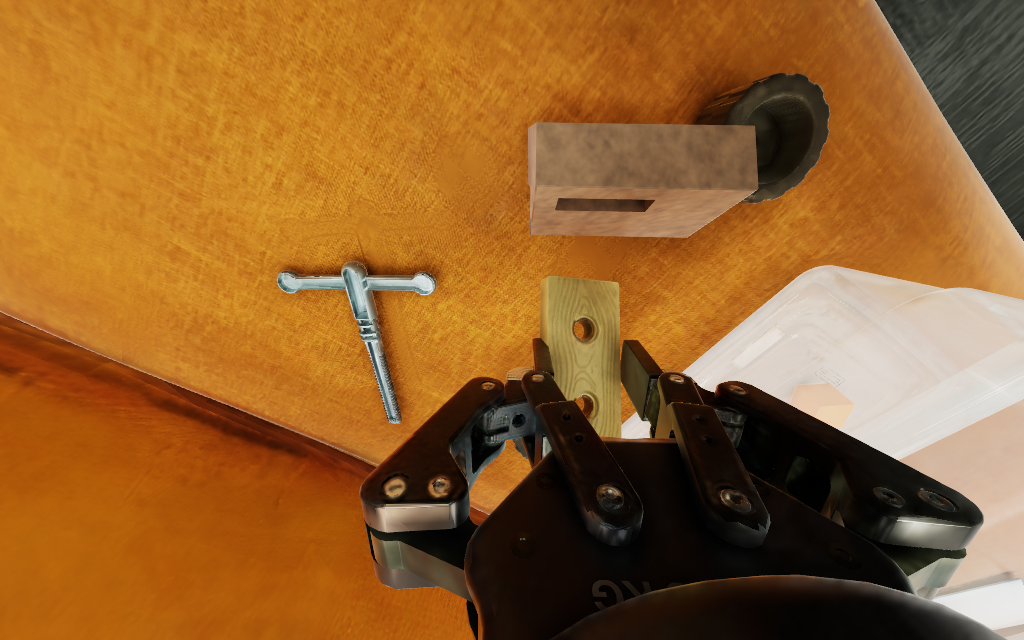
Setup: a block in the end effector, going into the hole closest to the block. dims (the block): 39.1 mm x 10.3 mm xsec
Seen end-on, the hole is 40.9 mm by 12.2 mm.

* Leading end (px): (579, 280)
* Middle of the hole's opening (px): (603, 205)
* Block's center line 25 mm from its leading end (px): (580, 330)
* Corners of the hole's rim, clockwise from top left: (558, 198), (655, 199), (644, 212), (554, 210)
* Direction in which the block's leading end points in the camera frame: [0.02, -0.99, 0.12]
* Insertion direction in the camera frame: [0.02, -0.99, 0.10]
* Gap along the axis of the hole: 28.1 mm
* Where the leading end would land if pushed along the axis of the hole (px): (580, 227)
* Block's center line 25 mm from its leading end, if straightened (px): (579, 330)
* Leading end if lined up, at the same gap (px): (603, 268)
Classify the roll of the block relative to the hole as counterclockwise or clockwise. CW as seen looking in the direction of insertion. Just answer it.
Clockwise
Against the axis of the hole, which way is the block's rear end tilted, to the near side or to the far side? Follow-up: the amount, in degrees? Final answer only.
1.3 degrees to the near side
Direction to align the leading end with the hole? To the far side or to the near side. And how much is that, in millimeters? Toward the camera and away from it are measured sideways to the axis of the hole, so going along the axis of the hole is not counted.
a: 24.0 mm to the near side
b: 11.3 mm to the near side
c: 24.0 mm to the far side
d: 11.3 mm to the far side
a
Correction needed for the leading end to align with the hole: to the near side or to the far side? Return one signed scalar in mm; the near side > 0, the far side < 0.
24.0
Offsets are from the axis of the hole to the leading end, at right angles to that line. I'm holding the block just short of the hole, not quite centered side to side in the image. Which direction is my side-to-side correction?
Rightward.
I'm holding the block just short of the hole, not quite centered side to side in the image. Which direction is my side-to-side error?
Leftward.
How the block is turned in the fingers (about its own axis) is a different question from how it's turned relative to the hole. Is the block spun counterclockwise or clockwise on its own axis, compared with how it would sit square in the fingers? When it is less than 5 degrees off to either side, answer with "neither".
Clockwise
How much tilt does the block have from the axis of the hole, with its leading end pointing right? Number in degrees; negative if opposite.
-0.3
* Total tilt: 1.3 degrees
